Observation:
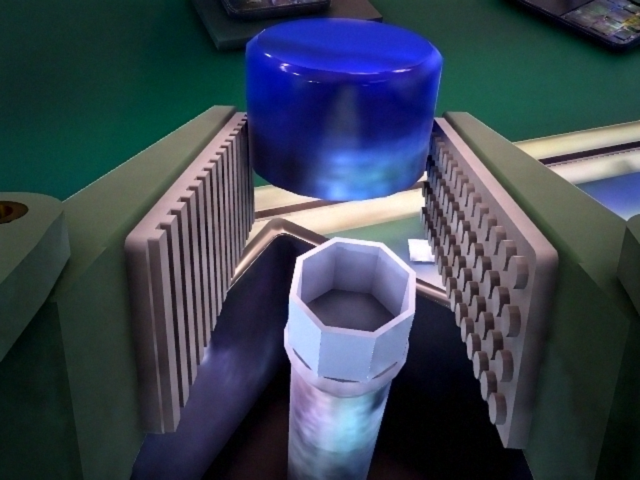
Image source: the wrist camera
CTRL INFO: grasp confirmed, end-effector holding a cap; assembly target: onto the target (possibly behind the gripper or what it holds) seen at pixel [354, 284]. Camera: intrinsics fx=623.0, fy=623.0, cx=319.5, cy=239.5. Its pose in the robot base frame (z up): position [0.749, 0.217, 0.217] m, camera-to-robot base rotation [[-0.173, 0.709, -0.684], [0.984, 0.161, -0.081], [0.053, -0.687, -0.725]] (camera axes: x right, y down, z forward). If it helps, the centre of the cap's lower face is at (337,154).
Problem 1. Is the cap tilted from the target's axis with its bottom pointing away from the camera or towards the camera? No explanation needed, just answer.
Towards
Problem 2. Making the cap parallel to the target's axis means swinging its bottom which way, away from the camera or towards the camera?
Away
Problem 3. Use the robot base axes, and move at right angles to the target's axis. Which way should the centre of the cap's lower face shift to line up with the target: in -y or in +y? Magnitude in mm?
+y, 7.0 mm
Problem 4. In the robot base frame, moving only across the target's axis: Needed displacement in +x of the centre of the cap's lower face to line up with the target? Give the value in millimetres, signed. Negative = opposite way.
6.6
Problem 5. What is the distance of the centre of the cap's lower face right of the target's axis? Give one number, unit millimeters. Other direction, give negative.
-6.6
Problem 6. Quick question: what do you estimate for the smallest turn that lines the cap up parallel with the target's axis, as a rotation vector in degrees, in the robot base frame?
[-2, 12, 0]
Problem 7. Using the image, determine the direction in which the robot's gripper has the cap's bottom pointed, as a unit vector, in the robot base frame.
[0.20, 0.04, -0.98]
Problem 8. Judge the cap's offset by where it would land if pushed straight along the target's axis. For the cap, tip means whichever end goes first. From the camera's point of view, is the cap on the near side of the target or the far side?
The far side.
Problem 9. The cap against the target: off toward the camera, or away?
away
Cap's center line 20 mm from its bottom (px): (344,51)
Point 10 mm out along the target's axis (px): (358,253)
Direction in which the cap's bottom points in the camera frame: [-0.05, 0.82, 0.57]
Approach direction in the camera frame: [-0.05, 0.69, 0.72]
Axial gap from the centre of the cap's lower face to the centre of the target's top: 29.4 mm
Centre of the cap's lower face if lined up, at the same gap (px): (368,182)
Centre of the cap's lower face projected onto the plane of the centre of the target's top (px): (327,256)
